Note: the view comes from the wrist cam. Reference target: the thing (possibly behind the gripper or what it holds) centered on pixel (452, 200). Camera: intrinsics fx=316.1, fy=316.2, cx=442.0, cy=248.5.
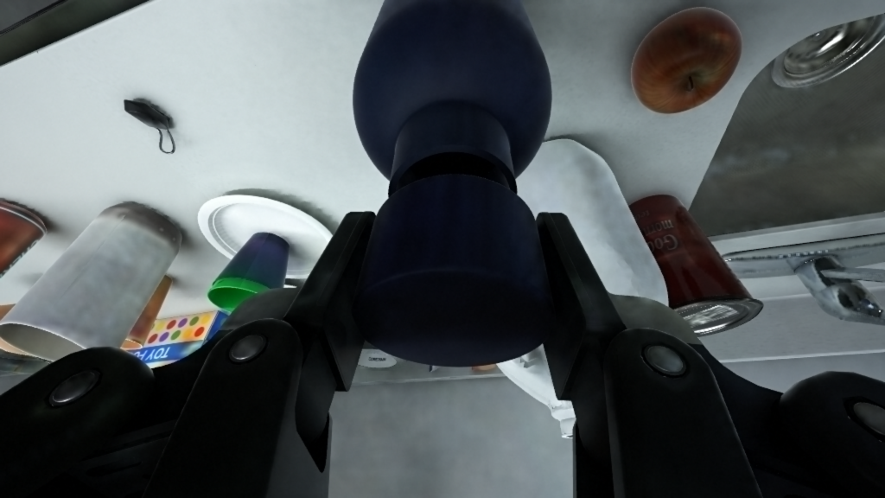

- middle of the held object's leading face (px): (454,239)
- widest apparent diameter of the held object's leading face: 163 px
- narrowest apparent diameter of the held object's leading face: 113 px
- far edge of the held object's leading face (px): (454,285)
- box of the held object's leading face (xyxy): [373, 172, 536, 285]
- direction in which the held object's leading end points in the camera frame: [0.04, -0.75, 0.66]
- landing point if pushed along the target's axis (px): (453,205)
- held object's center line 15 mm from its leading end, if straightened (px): (454,288)
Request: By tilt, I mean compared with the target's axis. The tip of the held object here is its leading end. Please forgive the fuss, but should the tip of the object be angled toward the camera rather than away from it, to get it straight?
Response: Yes
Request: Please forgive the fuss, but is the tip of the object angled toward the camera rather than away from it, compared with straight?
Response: No
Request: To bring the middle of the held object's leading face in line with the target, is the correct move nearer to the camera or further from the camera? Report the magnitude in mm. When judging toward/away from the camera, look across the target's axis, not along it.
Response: 1.7 mm nearer
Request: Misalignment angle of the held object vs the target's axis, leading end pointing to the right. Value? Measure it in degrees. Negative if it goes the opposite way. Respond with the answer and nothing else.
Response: 1.5
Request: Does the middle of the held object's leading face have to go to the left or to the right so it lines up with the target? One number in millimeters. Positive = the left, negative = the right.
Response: 0.4
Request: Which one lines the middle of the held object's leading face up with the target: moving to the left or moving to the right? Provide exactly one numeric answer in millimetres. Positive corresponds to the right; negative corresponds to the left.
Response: -0.4
